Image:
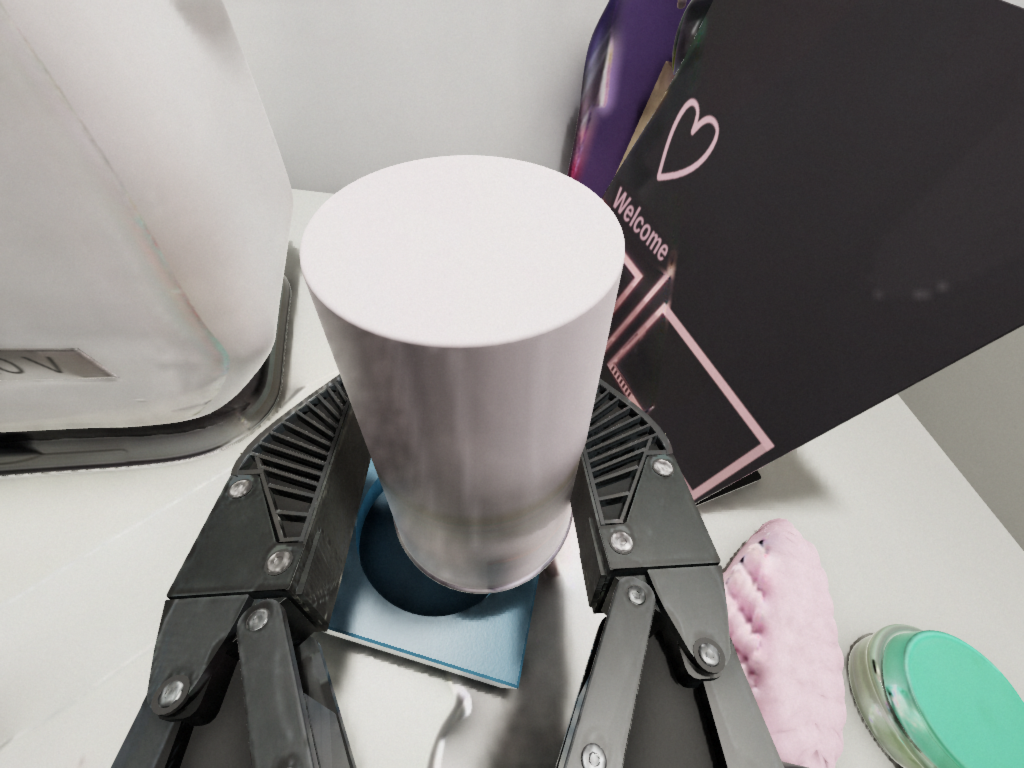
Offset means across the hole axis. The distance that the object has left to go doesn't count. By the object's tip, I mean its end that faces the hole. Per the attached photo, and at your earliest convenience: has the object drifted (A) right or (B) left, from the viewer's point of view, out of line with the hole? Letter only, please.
A
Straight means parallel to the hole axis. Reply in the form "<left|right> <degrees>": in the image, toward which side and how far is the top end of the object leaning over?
left 12
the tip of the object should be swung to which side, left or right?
left
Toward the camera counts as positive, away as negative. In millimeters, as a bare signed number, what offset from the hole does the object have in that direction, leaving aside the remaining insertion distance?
-6.3
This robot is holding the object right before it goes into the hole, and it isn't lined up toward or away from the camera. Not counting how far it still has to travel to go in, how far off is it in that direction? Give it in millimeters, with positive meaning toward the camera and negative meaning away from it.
-6.3 mm
